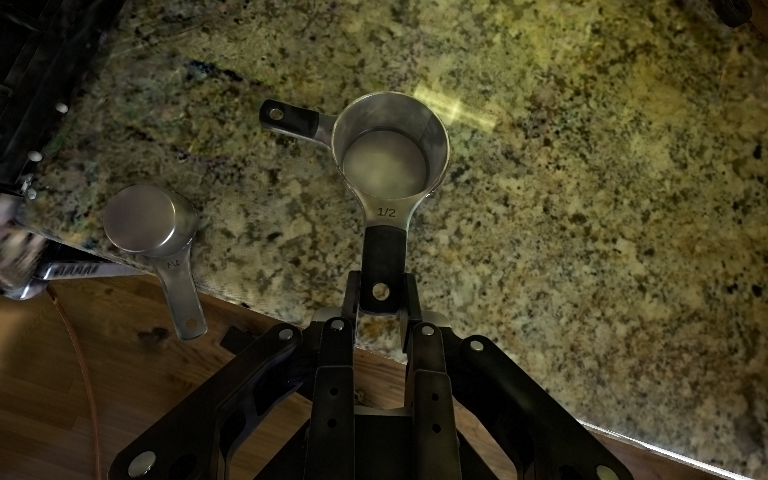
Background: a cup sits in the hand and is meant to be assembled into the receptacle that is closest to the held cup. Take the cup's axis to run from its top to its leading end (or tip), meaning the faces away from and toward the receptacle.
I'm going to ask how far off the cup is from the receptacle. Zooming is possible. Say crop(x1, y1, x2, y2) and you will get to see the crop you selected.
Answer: crop(250, 60, 570, 380)
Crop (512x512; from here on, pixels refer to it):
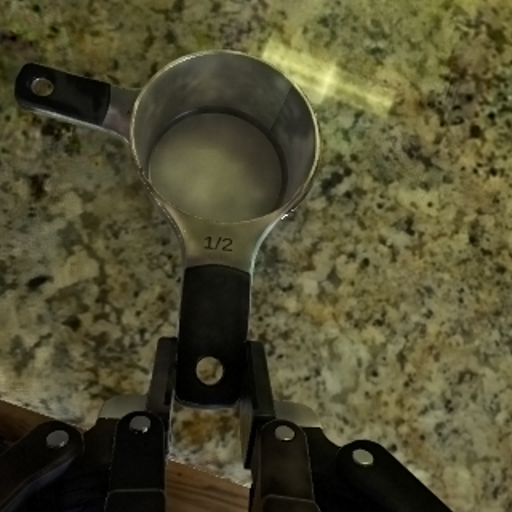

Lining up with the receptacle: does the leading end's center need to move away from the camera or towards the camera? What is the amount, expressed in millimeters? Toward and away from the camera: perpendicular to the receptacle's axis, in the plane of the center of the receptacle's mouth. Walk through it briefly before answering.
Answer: Leading end at (216, 173), receptacle at (234, 141)
Gap along the axis ≈ 13.6 mm
Pushed straight in, it lands at (214, 183)
Its miss has a component of 46.0 px towards the camera
Scale that way ≈ 2.02 px/mm
Offset = 46.0 / 2.02 = 22.8 mm
=> 22.8 mm away

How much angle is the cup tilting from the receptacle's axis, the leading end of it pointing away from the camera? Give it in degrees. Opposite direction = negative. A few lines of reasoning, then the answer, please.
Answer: If it were straight, the cup would be seen about 19° from end-on
It's seen about 25° from end-on
Its top leans 25 - 19 = 6° away from the camera, so its leading end points towards the camera
=> -6

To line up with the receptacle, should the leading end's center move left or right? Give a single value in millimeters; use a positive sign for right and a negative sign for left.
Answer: 3.5
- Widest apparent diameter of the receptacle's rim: 175 px
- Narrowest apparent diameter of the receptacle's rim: 166 px
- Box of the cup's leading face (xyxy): [144, 108, 286, 242]
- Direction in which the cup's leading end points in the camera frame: [-0.10, 0.19, 0.98]
